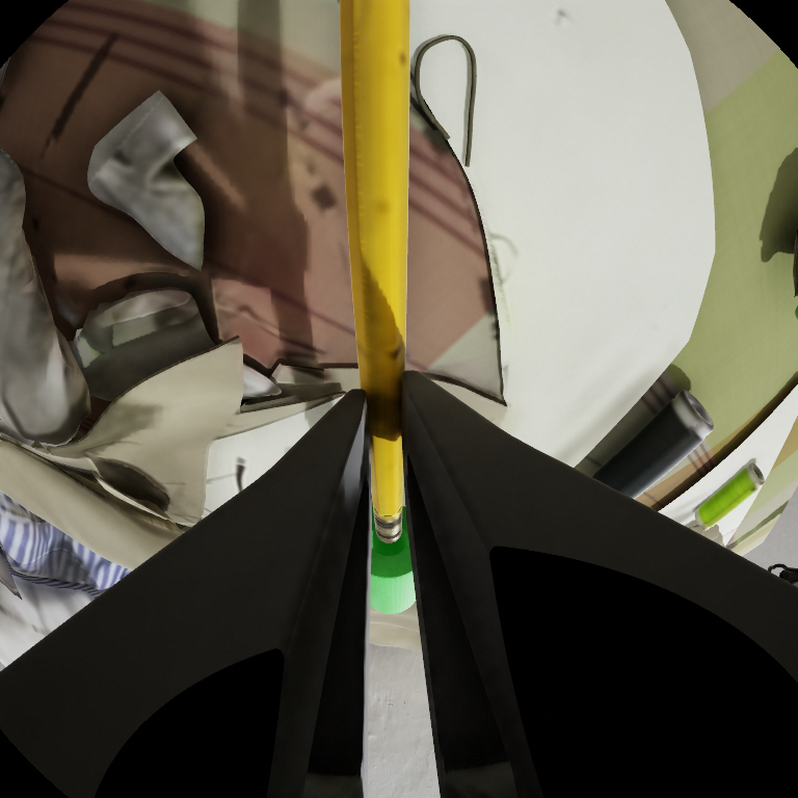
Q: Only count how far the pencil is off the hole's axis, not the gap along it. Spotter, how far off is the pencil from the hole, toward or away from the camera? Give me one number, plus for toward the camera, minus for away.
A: +1.5 mm
